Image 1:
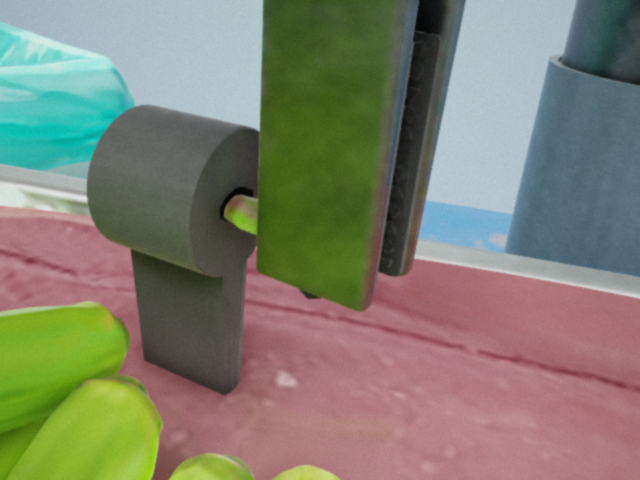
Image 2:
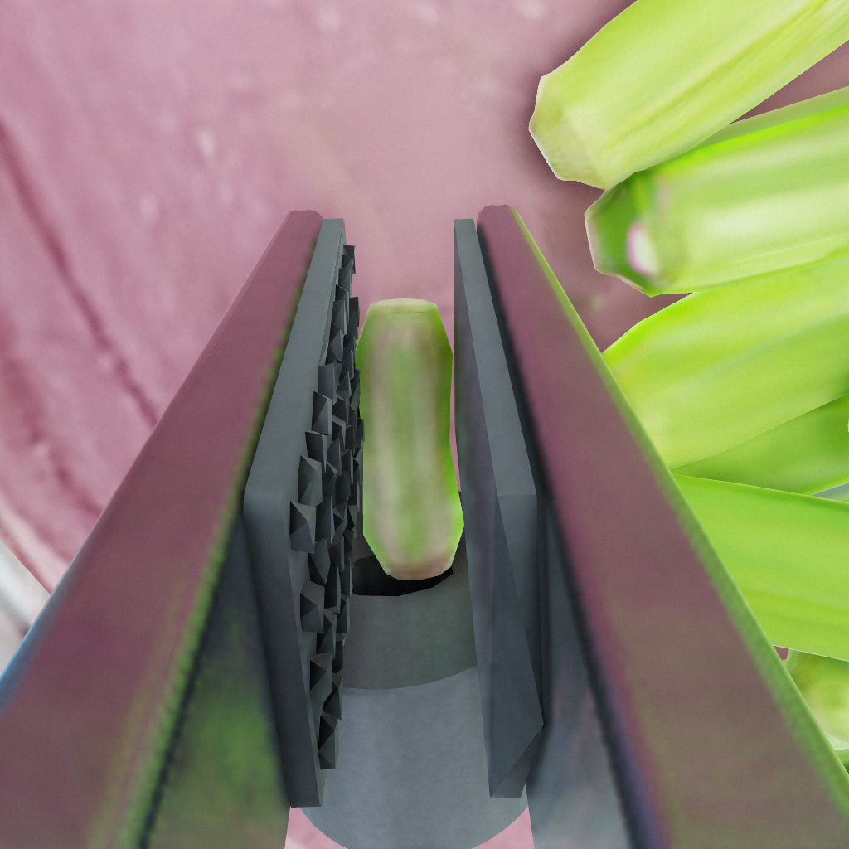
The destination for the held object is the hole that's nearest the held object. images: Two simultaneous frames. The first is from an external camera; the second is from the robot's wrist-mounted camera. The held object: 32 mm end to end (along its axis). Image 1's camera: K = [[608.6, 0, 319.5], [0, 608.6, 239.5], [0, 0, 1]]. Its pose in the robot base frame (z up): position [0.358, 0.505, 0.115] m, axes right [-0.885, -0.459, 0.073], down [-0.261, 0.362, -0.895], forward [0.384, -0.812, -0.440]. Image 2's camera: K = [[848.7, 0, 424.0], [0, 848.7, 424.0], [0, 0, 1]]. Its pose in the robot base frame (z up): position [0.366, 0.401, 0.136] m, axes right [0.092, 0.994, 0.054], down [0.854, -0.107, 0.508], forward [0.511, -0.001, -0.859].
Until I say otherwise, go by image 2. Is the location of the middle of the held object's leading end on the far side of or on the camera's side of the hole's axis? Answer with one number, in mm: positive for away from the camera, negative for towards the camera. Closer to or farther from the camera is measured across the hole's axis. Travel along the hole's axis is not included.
-1
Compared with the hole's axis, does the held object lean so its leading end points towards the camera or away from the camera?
Towards
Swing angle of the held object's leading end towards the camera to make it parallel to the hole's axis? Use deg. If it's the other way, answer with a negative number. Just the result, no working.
-6
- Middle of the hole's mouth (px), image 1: [237, 203]
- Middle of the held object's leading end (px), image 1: [234, 207]
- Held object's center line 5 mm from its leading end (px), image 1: [252, 214]
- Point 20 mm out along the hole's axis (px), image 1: [312, 225]
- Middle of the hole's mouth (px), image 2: [394, 572]
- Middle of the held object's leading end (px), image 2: [417, 565]
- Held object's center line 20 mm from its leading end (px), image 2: [401, 410]
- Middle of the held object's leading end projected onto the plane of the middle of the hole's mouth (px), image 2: [418, 572]
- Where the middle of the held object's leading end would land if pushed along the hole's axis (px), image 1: [230, 205]
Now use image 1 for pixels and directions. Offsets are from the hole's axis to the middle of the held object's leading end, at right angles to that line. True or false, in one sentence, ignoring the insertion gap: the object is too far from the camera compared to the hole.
False, it is not too far from the camera.
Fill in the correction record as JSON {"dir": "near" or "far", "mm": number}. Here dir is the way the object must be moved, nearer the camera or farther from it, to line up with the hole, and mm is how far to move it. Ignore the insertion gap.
{"dir": "far", "mm": 3}
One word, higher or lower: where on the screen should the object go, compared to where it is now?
higher
